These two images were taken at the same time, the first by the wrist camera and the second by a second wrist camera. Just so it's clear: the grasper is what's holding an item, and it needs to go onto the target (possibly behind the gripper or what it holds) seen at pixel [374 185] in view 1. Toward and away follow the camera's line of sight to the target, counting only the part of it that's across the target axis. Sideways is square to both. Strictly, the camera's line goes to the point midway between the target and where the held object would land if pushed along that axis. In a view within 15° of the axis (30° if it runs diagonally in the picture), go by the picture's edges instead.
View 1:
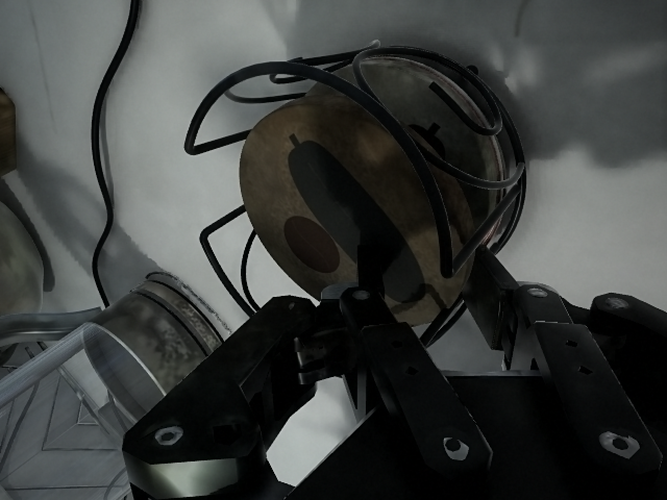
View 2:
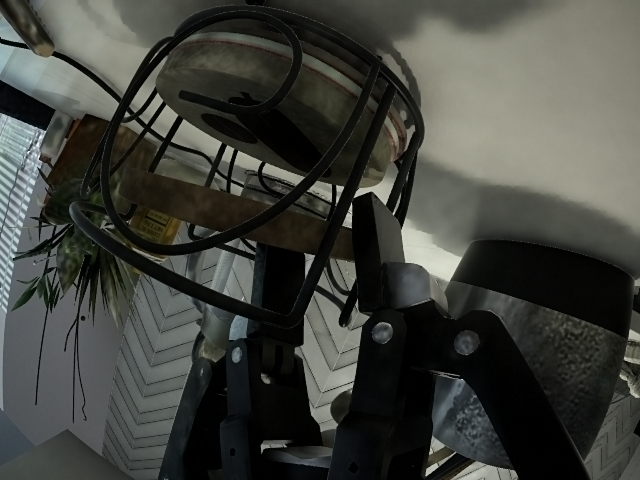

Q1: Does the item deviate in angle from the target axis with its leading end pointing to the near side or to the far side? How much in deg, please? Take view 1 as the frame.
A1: Near side, 4°

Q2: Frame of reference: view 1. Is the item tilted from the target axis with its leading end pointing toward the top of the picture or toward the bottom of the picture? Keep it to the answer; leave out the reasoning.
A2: Up

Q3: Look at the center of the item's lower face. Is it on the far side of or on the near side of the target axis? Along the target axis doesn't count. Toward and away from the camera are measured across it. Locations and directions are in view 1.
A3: Near side
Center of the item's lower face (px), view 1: (351, 218)
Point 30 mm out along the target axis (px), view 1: (335, 214)
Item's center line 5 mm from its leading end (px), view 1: (344, 225)
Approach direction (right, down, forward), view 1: [0.57, -0.47, 0.68]
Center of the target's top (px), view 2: (265, 138)
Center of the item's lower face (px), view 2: (250, 200)
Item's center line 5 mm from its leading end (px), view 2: (247, 213)
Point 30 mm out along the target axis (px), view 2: (234, 206)
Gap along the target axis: 25.6 mm
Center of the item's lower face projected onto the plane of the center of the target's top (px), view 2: (276, 141)
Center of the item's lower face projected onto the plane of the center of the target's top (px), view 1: (383, 193)

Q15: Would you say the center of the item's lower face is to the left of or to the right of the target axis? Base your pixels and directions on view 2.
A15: Right

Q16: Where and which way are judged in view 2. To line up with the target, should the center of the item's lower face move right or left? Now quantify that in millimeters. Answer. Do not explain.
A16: Left, 4.9 mm

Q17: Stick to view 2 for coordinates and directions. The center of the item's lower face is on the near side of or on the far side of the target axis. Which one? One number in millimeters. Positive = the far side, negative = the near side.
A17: -2.2

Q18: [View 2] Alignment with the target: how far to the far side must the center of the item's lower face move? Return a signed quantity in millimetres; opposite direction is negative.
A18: 2.2
